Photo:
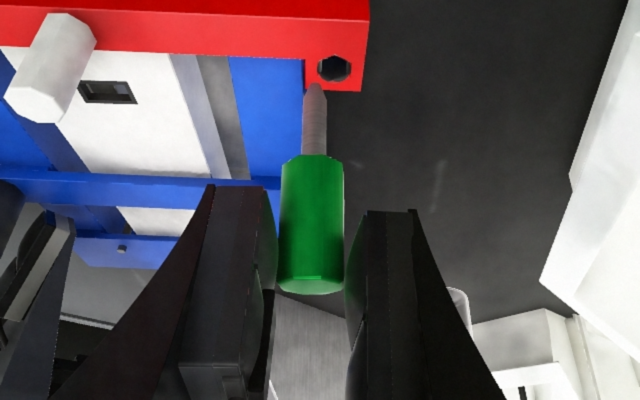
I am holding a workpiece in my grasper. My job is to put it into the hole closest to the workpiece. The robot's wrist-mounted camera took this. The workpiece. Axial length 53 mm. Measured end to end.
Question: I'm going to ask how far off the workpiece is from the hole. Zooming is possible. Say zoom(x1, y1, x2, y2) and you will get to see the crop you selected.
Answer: zoom(240, 10, 440, 210)
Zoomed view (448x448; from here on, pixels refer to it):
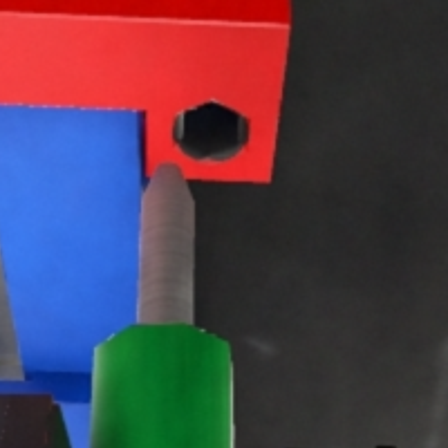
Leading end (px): [168, 167]
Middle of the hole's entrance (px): [210, 134]
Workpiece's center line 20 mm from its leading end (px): [165, 318]
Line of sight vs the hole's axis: 43°
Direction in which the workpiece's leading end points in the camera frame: [0.01, -0.91, 0.41]
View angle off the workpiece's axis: 52°
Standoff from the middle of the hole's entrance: 8.9 mm
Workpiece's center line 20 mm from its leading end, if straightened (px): [159, 305]
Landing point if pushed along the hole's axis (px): [171, 114]

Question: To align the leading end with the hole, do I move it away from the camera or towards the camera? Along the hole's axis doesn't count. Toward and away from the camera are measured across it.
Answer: Away

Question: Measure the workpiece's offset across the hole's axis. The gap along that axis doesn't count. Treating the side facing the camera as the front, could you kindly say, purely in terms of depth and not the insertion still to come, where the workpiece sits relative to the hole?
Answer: In front of it

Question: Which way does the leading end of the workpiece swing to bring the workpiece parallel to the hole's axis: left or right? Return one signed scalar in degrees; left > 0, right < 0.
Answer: -2

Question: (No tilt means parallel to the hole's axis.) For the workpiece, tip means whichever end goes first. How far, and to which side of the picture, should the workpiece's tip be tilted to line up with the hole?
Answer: 2° to the right

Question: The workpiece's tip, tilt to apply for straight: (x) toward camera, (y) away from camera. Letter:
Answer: y

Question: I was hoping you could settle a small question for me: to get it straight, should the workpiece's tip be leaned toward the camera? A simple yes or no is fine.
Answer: No

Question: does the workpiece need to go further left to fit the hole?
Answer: no

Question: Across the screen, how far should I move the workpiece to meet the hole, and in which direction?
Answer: 4.8 mm to the right
